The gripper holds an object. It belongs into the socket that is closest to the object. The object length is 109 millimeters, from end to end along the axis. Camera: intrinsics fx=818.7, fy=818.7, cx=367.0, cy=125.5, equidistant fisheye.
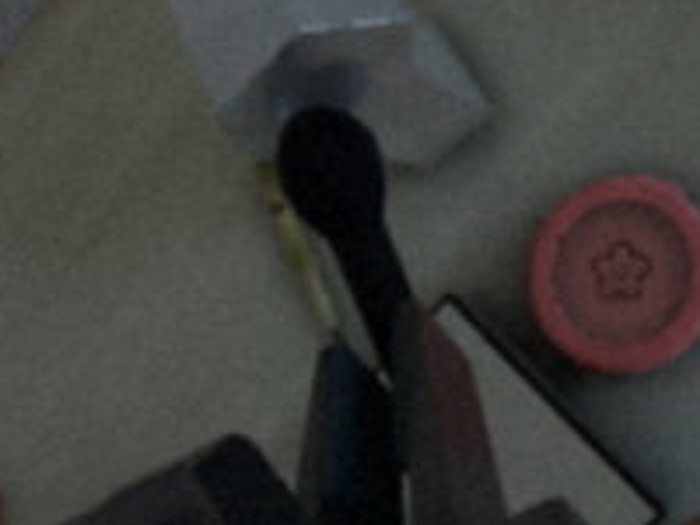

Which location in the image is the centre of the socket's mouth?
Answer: (324, 96)
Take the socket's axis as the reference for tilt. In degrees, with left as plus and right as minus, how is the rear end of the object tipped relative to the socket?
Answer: +5°
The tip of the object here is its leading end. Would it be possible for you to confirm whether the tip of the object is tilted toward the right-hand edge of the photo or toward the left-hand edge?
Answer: It is tilted toward the right-hand edge.
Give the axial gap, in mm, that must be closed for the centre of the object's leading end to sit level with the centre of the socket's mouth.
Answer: 3 mm
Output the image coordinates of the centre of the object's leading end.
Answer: (307, 114)
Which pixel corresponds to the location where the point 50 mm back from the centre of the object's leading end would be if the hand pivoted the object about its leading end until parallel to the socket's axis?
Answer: (393, 274)
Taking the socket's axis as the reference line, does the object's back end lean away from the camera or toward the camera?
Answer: Toward
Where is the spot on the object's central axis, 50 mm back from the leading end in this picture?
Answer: (375, 278)
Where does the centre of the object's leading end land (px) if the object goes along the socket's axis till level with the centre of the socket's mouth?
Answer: (303, 106)
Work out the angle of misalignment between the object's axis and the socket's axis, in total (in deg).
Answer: 6°
